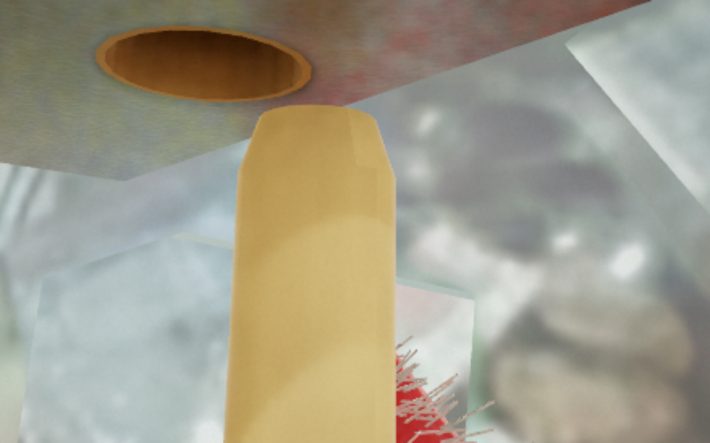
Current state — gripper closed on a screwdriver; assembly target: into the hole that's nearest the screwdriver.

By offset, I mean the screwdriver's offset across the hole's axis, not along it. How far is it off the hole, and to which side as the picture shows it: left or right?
10 mm to the right
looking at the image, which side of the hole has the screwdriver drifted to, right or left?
right
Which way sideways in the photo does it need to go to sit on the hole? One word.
left
